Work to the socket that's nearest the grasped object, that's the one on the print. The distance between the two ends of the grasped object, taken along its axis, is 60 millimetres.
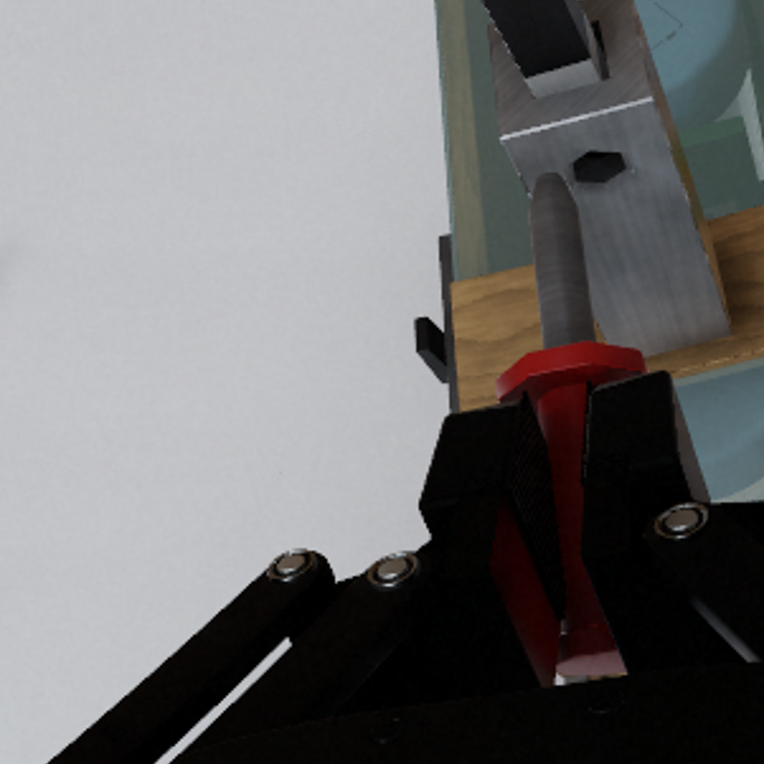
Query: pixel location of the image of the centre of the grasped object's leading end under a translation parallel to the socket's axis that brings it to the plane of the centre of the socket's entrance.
(543, 137)
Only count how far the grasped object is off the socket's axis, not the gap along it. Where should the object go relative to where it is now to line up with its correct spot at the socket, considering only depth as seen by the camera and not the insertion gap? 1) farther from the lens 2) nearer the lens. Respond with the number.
1
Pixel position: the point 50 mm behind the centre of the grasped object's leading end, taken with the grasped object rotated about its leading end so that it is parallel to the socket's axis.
(602, 569)
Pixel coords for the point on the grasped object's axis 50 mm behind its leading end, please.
(598, 571)
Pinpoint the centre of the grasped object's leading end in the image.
(549, 178)
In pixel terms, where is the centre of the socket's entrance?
(598, 171)
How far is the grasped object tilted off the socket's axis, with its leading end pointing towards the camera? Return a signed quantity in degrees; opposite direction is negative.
1
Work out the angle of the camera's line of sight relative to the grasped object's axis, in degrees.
55°
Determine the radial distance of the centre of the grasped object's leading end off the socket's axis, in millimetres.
11 mm
